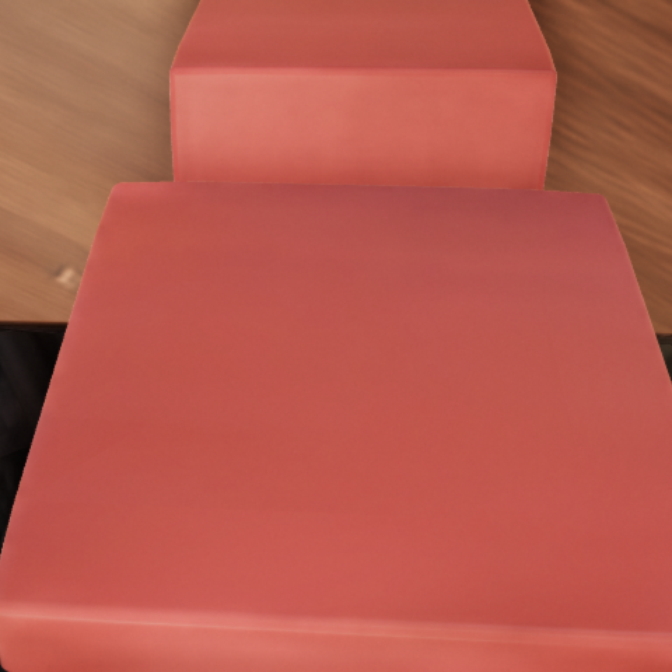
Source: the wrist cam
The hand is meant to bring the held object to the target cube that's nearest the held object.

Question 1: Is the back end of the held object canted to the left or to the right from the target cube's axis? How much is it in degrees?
1° right
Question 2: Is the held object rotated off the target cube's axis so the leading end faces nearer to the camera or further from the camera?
Nearer
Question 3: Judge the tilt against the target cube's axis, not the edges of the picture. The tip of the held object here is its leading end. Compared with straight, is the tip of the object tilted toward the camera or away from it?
The tip is tilted 8° toward the camera.
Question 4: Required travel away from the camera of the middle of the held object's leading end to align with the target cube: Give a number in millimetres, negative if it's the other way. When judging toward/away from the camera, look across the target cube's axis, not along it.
0.3
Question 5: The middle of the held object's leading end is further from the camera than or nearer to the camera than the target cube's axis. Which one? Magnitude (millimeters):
0.3 mm nearer
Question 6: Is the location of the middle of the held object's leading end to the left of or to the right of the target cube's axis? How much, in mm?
0.5 mm left
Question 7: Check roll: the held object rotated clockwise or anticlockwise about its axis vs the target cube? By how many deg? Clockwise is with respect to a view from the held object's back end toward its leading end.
1° clockwise
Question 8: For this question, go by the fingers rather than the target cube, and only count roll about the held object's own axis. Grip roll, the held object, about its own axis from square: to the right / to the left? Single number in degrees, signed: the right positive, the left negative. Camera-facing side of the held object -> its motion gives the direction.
0
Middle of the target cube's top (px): (353, 248)
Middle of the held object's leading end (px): (344, 357)
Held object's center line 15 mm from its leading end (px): (344, 538)
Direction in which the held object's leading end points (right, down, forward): [0.06, -0.67, 0.74]
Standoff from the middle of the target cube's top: 15.7 mm
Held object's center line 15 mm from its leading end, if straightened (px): (340, 512)
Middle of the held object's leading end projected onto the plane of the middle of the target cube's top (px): (347, 244)
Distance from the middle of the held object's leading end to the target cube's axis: 0.6 mm
